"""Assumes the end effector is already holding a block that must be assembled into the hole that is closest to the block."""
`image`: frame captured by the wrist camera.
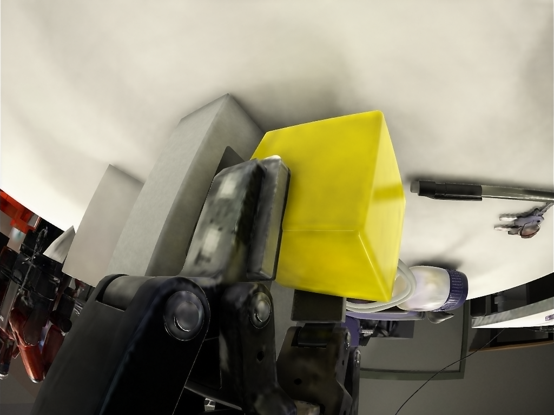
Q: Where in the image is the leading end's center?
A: (273, 211)
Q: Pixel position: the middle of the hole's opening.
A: (248, 225)
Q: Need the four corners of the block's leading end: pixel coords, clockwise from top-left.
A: (265, 130), (312, 203), (281, 287), (210, 226)
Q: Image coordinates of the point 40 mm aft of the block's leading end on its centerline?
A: (364, 211)
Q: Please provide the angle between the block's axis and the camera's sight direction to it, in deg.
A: 52.8°
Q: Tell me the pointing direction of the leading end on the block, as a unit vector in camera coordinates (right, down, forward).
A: [-0.80, 0.02, 0.59]
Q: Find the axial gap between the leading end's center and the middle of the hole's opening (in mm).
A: 10.3 mm
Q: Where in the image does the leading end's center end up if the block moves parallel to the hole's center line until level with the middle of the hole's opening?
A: (254, 214)
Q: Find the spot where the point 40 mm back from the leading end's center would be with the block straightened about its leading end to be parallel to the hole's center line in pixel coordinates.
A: (365, 200)
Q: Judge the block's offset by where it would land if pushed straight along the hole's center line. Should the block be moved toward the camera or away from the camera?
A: toward the camera
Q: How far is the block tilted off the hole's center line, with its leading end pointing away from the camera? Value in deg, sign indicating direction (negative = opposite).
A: +1.9
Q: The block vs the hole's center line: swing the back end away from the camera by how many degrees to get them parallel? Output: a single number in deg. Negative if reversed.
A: +1.9
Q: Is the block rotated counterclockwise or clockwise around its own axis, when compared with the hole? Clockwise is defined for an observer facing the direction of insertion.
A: clockwise
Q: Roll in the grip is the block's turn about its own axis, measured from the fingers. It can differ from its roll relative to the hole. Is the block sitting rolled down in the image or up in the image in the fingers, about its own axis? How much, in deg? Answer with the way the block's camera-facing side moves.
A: up, 5.6°
